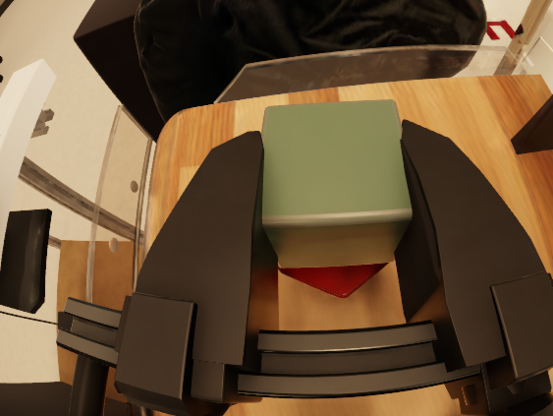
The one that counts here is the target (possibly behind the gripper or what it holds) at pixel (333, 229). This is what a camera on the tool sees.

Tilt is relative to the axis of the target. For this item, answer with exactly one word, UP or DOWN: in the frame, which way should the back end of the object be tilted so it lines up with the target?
DOWN
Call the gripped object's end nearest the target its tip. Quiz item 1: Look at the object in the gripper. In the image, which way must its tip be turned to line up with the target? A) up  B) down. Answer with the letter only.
A
